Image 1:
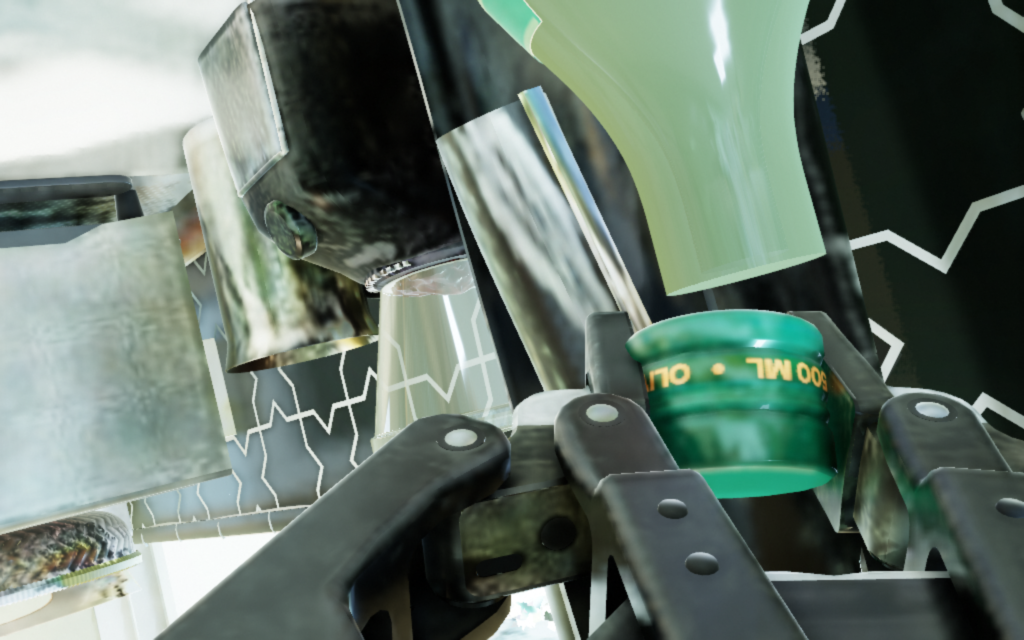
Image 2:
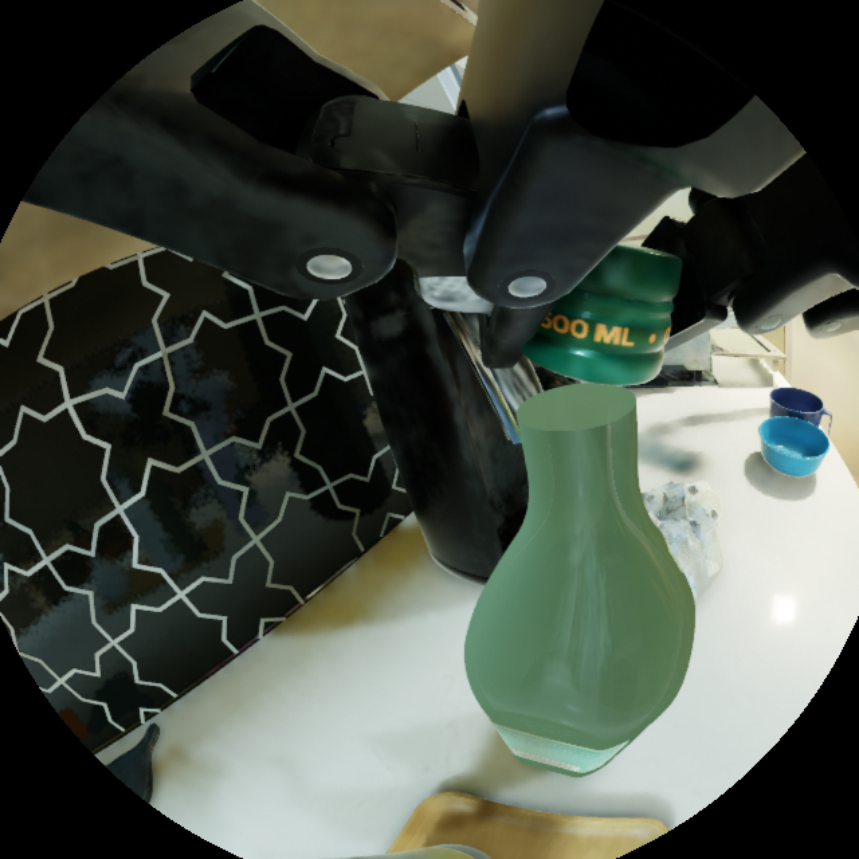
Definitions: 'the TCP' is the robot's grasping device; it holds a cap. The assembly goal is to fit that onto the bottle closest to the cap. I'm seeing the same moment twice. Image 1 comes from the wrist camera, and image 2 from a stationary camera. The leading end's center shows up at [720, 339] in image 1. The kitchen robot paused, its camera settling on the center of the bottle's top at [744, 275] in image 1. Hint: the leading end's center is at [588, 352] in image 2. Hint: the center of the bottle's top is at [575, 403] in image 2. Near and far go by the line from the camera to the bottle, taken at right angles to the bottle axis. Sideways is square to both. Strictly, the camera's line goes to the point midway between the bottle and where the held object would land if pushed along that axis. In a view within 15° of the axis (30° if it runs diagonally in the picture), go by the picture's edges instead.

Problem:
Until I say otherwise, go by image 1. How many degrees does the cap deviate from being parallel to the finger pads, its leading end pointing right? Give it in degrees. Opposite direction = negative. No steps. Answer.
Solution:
0.0
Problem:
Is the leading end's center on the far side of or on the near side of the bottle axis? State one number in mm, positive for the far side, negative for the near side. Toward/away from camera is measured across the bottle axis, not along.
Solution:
2
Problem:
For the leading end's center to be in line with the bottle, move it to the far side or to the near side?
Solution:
near side
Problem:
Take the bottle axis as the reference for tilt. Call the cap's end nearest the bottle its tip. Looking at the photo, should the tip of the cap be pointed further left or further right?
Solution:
It should be pointed further left.
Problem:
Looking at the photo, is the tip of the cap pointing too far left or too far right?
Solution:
It's pointing too far right.
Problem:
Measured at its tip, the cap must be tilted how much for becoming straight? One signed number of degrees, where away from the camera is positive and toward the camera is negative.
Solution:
-17.9°
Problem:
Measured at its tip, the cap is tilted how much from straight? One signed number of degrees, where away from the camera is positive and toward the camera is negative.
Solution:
+17.9°
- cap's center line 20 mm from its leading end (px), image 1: [730, 463]
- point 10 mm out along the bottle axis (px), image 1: [761, 336]
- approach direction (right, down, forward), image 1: [-0.24, -0.97, 0.07]
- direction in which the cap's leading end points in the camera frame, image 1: [-0.01, -0.94, 0.33]
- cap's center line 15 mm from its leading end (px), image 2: [597, 281]
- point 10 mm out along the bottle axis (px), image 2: [567, 355]
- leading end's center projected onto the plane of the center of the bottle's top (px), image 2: [593, 392]
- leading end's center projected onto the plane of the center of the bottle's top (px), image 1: [706, 286]
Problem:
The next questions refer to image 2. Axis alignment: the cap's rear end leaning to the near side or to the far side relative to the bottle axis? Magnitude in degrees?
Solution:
near side, 9.3°
